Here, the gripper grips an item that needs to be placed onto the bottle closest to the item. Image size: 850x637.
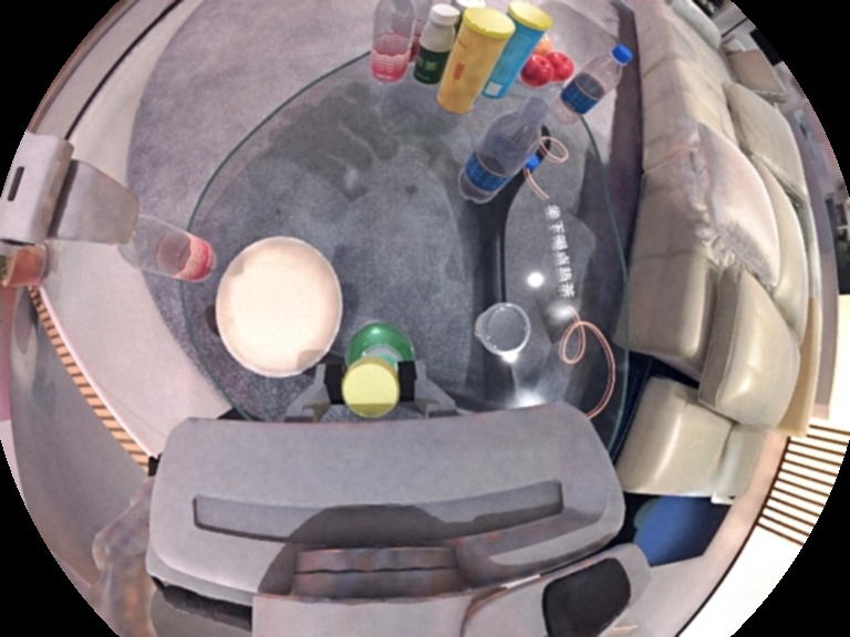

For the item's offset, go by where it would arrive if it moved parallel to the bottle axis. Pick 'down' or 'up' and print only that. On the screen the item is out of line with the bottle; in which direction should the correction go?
up
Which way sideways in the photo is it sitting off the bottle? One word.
left
